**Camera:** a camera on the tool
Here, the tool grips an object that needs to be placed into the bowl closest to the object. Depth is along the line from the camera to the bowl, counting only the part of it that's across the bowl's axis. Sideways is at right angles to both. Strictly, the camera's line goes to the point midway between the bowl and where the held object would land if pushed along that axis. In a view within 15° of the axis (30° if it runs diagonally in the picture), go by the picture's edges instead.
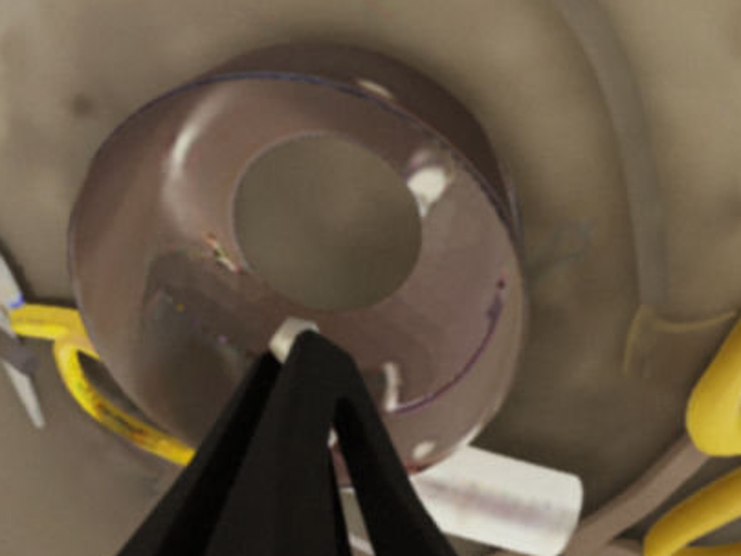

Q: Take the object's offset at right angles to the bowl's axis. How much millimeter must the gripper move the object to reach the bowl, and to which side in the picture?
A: 6.3 mm to the left
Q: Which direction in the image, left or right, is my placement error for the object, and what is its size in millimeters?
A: Right, 6.3 mm
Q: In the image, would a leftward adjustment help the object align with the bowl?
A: Yes
